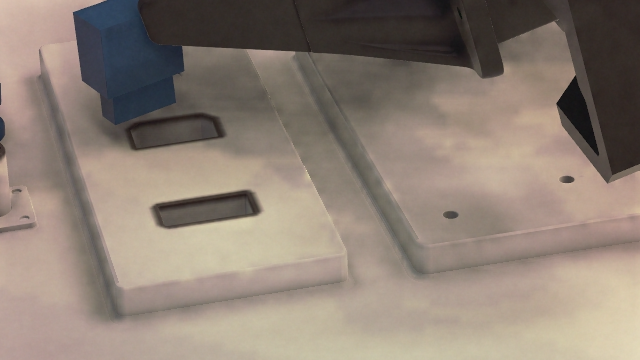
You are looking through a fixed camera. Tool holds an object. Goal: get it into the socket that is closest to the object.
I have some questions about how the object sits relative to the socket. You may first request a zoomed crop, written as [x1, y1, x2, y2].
[50, 0, 290, 240]
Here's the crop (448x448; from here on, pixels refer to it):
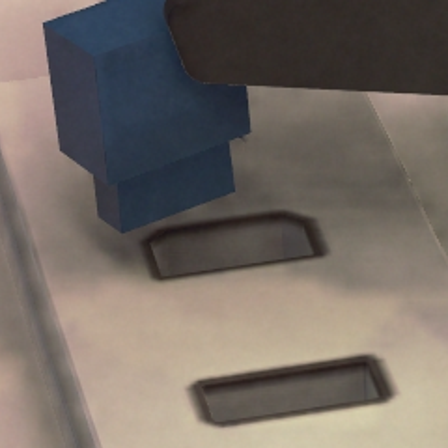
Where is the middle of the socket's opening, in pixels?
(231, 243)
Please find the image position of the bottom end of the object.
(162, 201)
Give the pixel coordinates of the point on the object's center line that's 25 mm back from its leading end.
(143, 20)
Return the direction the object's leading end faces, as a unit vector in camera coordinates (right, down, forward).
[0.05, 0.86, 0.51]
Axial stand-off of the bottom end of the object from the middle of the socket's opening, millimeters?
7.2 mm
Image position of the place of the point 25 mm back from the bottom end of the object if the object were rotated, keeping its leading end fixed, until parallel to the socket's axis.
(149, 20)
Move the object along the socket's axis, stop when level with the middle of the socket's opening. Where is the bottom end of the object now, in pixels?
(166, 252)
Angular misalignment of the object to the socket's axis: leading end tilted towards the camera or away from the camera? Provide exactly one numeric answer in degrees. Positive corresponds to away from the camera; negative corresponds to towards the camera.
0
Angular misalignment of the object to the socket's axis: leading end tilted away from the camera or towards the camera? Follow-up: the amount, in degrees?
0 deg
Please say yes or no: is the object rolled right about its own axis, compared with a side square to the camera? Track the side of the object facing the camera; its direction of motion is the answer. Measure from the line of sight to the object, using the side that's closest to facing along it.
Yes
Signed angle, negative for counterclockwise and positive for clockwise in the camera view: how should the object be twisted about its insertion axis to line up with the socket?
22°
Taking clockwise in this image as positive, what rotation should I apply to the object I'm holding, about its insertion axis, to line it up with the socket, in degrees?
+22°
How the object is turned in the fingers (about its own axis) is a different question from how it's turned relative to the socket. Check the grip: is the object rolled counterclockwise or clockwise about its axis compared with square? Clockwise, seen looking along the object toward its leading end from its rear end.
Counterclockwise
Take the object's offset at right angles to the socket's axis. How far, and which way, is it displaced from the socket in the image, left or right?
8.2 mm left
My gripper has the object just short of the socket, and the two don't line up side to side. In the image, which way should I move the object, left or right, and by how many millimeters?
Right, 8.2 mm
